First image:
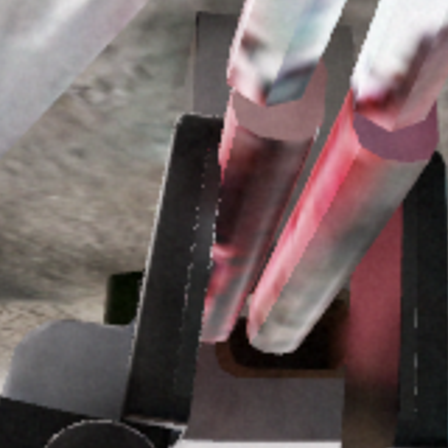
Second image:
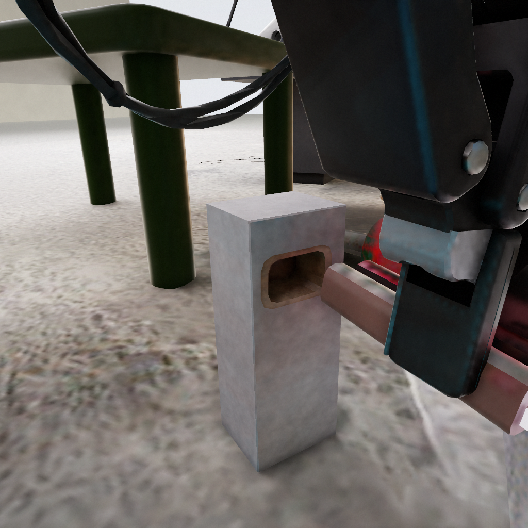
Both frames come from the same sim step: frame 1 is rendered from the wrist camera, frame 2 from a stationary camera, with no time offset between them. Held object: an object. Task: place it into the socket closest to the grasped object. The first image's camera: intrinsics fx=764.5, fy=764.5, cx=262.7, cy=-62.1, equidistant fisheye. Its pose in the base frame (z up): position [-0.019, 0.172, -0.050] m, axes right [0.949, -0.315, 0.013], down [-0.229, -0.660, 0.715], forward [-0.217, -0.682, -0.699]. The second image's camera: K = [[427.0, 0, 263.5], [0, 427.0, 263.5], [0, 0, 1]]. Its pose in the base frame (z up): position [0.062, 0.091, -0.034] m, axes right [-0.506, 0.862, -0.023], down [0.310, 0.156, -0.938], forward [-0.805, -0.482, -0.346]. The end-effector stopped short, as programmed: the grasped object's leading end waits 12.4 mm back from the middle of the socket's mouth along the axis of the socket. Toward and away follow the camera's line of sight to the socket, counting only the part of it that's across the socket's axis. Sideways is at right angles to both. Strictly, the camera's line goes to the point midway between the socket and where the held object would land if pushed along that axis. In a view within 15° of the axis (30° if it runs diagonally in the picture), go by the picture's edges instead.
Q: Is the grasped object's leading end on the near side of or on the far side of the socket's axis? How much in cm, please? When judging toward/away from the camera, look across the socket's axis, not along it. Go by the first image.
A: Near side, 0.6 cm
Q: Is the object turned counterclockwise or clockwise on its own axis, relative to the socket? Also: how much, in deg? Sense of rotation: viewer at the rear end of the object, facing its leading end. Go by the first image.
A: Clockwise, 6.9°
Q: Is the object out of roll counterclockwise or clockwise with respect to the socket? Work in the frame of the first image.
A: Clockwise
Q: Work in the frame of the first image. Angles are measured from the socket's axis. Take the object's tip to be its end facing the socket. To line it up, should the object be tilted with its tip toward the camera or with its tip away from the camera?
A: Tilt it 4.4° with its tip away from the camera.
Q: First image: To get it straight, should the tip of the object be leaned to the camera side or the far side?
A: Lean it 4.4° to the far side.
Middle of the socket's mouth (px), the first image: (292, 331)
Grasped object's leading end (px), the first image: (243, 312)
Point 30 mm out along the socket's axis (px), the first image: (332, 283)
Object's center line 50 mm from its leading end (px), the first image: (311, 164)
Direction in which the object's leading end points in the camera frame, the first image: [-0.19, 0.75, 0.64]
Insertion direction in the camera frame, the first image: [-0.18, 0.69, 0.70]
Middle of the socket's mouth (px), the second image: (297, 276)
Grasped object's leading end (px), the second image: (348, 280)
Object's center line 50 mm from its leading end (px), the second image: (487, 365)
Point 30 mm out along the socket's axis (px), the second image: (359, 309)
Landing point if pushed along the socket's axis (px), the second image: (324, 269)
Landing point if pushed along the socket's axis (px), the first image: (232, 330)
